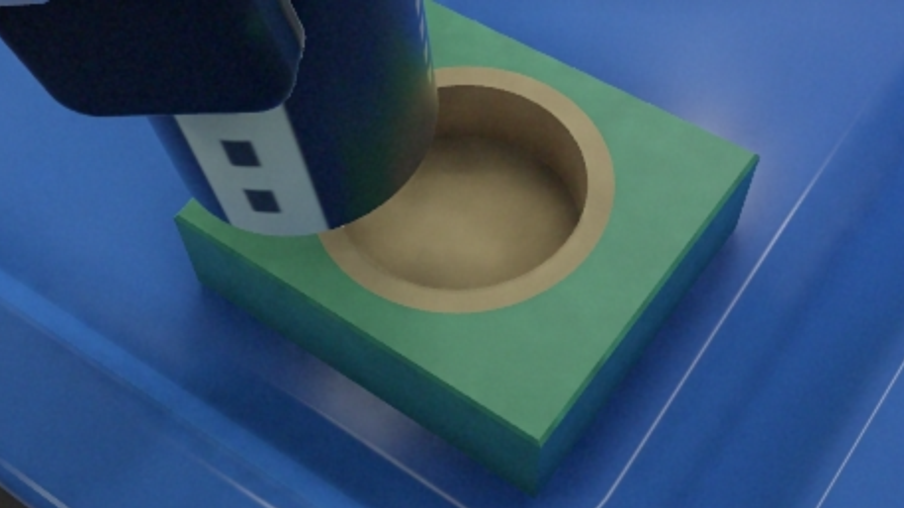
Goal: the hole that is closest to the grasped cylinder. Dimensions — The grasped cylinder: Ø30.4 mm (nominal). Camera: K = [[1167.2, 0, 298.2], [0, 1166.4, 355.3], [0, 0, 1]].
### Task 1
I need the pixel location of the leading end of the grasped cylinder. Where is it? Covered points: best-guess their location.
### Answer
[303, 120]
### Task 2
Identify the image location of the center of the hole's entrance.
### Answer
[458, 182]
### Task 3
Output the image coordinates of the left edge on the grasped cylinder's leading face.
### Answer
[173, 143]
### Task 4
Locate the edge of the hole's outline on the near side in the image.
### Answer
[474, 288]
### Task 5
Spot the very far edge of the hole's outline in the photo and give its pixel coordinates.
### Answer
[444, 86]
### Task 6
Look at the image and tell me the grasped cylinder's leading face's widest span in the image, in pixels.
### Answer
272 px
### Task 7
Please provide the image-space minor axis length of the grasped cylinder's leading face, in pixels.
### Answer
222 px
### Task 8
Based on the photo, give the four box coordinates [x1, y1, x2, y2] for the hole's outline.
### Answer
[334, 84, 587, 289]
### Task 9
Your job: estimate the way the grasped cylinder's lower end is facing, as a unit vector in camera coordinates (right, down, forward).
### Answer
[0.20, 0.38, 0.90]
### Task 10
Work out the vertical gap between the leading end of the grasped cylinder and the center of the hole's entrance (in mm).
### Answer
18.0 mm
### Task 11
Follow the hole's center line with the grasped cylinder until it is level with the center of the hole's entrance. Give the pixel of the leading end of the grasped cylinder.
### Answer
[322, 212]
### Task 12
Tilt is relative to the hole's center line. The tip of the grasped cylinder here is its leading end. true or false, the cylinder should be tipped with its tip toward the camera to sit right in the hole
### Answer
true
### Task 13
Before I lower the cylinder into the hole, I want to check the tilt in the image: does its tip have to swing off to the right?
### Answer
No
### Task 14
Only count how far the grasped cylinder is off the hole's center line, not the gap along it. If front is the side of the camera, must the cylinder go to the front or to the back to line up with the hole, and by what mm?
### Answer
To the back, 2.0 mm.
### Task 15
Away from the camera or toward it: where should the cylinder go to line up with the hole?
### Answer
Away from it
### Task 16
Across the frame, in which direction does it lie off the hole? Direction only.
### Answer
left
